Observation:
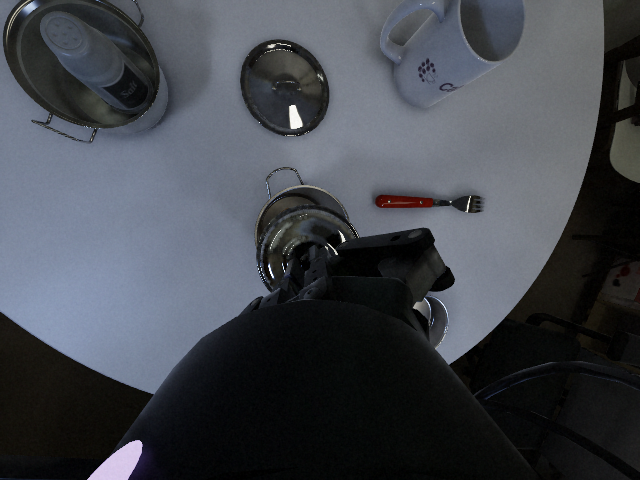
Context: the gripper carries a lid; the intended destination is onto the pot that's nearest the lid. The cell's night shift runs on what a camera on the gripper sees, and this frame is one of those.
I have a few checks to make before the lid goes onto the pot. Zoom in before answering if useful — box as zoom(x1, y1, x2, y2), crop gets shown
zoom(150, 180, 420, 450)
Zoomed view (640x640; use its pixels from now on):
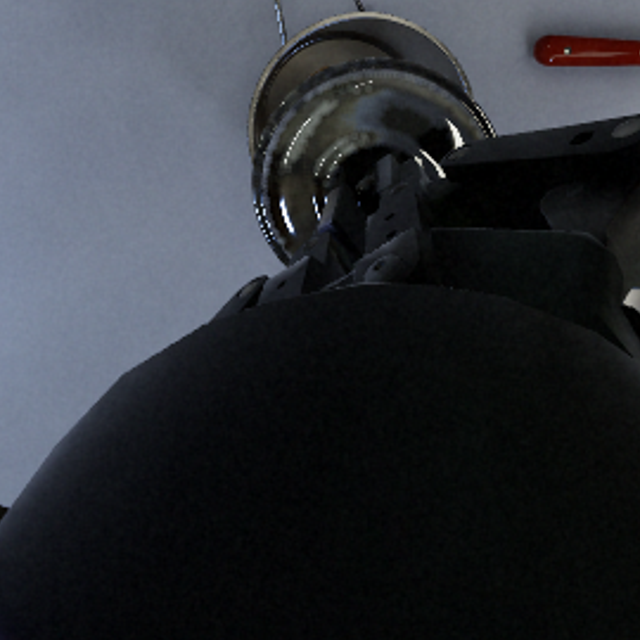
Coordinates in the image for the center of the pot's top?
[369, 131]
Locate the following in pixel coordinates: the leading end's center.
[379, 186]
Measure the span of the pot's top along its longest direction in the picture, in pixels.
235 px
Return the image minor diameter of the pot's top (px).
228 px
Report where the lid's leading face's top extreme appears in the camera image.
[378, 57]
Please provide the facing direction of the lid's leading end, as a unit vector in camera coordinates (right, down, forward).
[0.01, -0.14, 0.99]
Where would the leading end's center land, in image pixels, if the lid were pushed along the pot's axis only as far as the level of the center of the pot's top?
[368, 176]
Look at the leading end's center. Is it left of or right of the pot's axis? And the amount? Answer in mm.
0 mm
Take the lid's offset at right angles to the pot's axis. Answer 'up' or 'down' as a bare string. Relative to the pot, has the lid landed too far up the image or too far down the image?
down
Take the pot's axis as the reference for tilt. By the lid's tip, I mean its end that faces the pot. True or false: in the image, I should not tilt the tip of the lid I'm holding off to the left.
False
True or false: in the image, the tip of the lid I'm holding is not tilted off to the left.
True
